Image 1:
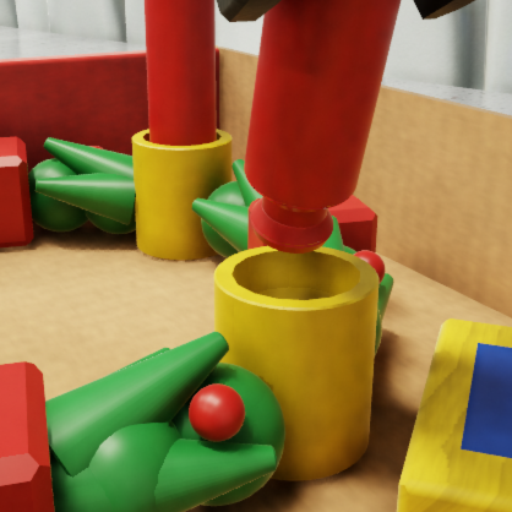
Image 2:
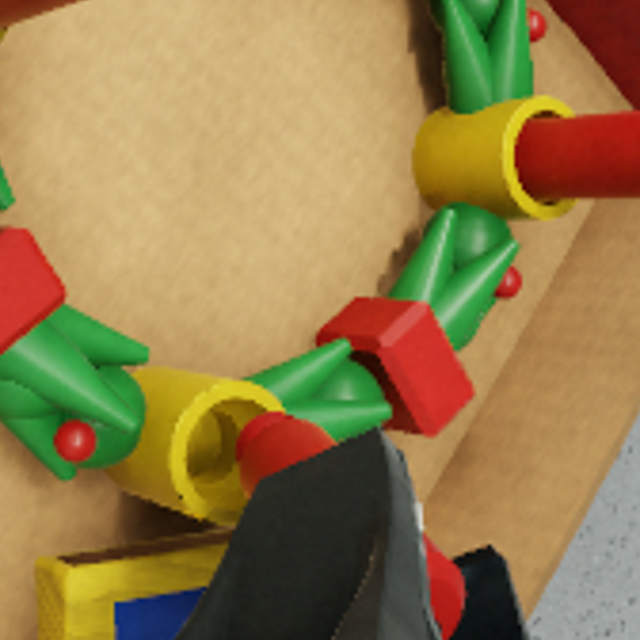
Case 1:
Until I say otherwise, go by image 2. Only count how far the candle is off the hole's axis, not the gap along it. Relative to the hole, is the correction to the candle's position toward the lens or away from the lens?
Toward the lens
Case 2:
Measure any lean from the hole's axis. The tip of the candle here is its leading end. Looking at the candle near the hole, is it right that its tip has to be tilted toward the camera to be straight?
Yes
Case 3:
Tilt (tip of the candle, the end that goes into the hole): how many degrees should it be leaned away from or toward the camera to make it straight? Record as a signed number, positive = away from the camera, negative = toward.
-11.4°
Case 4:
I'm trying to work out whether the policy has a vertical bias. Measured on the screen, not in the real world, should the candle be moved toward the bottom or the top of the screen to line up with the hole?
Bottom
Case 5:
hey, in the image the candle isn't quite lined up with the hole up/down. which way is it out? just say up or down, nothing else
up
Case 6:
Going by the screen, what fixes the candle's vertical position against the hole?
Bring it lower
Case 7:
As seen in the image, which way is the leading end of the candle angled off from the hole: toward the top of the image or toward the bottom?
top
